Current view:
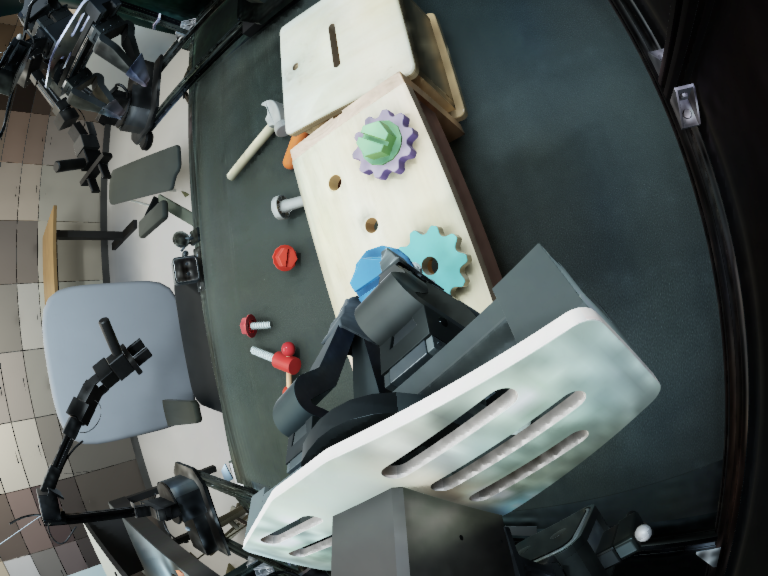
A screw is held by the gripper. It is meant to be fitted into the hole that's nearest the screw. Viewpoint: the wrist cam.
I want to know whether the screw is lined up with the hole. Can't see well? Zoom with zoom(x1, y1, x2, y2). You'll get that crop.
zoom(370, 220, 470, 320)
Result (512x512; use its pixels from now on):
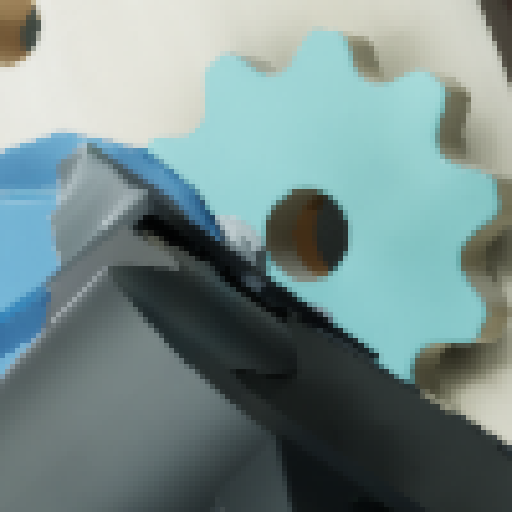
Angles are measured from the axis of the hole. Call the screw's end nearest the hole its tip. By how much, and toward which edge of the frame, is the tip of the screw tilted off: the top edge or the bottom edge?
5° toward the top edge
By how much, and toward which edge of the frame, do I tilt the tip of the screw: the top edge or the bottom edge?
5° toward the bottom edge
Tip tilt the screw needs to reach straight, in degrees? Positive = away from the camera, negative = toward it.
-8°
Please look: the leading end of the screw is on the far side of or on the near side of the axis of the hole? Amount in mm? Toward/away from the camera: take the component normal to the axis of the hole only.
Far side, 2.9 mm
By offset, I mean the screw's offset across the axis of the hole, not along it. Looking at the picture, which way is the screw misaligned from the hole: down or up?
Down
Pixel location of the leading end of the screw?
(227, 259)
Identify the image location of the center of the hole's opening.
(306, 235)
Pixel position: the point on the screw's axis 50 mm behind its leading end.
(53, 310)
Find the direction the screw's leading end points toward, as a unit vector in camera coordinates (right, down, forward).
[0.41, -0.14, 0.90]
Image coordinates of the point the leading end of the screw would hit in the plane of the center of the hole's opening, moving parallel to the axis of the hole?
(286, 259)
